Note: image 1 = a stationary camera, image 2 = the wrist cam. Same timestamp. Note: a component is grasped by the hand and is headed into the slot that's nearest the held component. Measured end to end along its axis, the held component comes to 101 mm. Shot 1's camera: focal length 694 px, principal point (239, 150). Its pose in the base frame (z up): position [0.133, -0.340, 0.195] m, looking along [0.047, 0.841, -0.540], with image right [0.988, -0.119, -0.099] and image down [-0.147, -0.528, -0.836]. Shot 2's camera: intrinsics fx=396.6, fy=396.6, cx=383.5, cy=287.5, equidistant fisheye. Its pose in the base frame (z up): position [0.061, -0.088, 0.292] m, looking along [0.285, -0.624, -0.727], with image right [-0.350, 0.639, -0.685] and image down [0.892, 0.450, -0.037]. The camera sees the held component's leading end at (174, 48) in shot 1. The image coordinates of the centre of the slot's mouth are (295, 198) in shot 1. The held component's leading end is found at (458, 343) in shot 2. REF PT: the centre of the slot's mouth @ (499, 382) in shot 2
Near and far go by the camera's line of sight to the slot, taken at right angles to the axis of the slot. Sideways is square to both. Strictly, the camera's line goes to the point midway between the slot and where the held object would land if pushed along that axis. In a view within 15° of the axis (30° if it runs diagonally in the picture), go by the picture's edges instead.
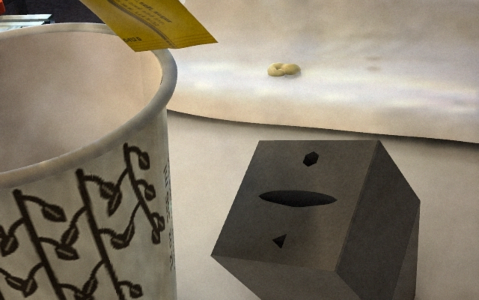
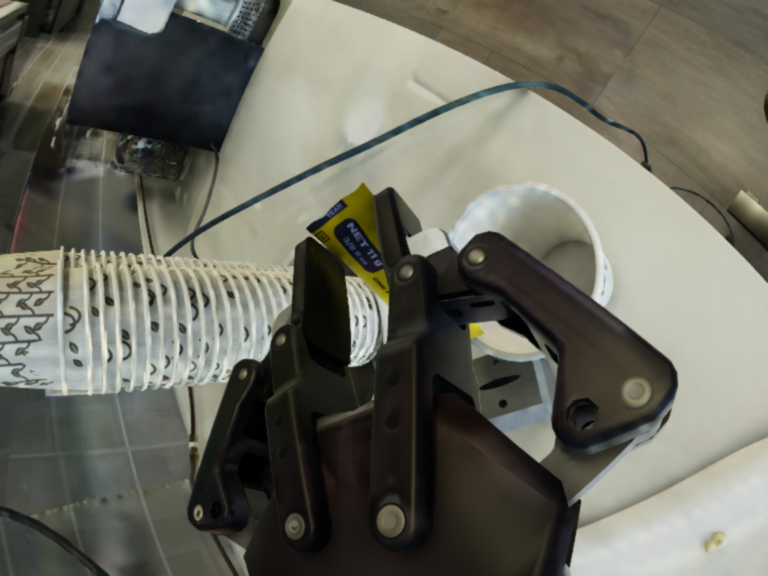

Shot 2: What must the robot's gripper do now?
Tilt the component's rear end 4° down in the image, pivoting on its leading end. Shift the component 0.9 mm left and 3.5 mm up in the image. Then slide it straight in.
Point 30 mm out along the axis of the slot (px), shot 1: (247, 144)
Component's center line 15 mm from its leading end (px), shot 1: (137, 11)
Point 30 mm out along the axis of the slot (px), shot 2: (482, 365)
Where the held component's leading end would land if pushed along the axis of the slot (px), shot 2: (501, 386)
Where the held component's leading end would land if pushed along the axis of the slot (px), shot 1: (297, 189)
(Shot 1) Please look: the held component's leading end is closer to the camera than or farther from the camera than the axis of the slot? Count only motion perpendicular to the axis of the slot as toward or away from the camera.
Farther
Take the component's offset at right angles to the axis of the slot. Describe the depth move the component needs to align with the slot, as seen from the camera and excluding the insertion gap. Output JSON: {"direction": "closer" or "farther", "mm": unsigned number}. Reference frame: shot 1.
{"direction": "closer", "mm": 2.8}
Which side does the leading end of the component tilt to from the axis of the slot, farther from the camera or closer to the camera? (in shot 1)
Farther
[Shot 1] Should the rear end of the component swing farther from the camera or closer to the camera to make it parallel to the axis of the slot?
Farther
